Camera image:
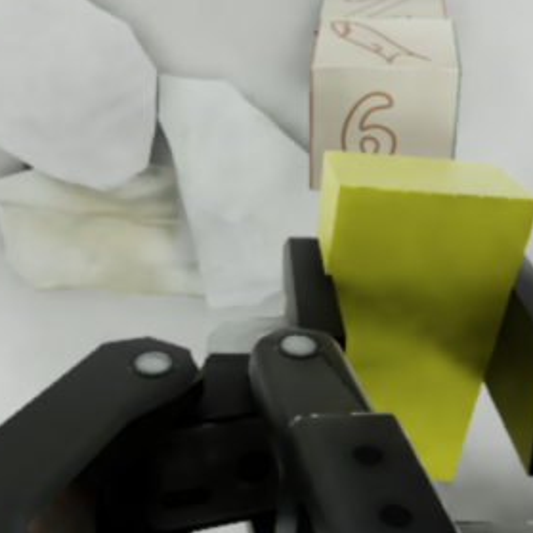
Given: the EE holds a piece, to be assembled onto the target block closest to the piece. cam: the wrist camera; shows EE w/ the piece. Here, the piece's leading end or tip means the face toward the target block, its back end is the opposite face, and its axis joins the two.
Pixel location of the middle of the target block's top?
(382, 133)
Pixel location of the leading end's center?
(390, 321)
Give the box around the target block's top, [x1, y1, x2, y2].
[308, 65, 463, 198]
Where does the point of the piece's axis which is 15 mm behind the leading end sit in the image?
(403, 354)
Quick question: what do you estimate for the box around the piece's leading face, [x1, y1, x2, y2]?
[292, 149, 495, 480]
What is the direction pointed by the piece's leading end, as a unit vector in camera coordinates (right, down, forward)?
[0.00, -0.21, 0.98]
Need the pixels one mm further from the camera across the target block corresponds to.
4.3
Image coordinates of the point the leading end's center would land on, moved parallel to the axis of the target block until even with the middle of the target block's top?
(391, 204)
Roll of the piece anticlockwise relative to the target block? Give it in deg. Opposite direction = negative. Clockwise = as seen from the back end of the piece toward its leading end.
-5
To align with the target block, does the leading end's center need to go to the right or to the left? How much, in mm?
left, 2.2 mm
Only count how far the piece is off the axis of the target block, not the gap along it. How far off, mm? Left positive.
-2.2 mm
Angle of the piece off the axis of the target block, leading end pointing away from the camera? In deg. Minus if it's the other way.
17
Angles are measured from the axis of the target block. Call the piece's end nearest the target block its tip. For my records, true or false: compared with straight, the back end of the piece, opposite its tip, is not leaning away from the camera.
True
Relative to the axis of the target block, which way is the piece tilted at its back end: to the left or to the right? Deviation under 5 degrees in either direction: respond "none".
right
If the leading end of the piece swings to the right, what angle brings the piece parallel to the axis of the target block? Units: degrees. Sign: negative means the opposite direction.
8
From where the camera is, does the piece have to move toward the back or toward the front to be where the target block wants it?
front
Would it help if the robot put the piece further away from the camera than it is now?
No
